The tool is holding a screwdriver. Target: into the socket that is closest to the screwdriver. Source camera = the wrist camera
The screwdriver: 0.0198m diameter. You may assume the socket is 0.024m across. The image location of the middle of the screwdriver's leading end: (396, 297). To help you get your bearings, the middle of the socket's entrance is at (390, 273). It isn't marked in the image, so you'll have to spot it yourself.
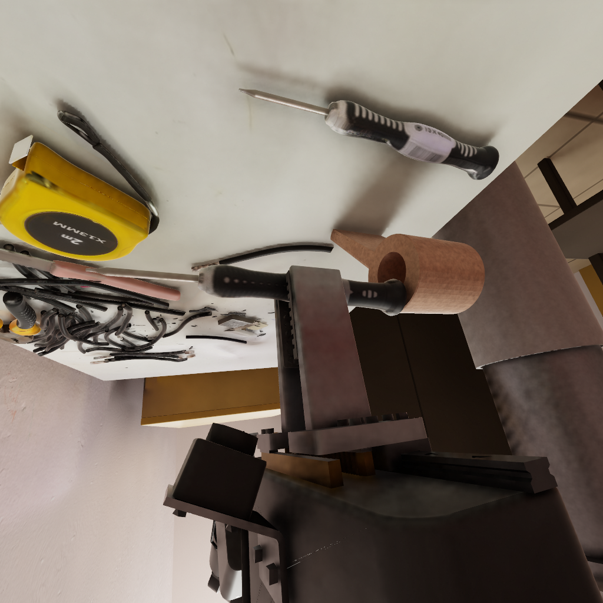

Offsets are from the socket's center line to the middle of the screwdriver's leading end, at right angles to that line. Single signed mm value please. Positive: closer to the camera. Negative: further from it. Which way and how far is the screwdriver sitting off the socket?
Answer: 7.1
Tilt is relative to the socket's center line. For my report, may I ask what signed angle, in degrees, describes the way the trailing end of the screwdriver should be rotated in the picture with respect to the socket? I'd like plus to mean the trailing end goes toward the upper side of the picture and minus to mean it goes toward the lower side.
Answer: -2°
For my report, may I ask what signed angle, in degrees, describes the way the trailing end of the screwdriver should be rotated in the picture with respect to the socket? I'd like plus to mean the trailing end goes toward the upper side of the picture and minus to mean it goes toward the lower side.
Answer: -2°
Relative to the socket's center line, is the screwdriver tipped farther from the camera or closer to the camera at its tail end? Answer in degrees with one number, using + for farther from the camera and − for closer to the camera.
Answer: +1
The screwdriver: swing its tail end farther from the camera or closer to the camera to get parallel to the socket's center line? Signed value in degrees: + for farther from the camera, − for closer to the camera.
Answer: -1
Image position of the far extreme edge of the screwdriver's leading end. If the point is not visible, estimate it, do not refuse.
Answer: (385, 296)
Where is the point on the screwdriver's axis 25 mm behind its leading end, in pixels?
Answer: (356, 293)
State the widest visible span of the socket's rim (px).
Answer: 43
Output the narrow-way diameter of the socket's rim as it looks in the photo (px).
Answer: 28
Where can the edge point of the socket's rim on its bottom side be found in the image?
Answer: (388, 295)
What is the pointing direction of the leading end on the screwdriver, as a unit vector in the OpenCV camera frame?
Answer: [0.93, 0.07, 0.37]
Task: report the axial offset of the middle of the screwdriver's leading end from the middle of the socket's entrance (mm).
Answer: 0.8
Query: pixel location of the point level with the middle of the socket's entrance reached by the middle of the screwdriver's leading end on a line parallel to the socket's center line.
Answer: (397, 297)
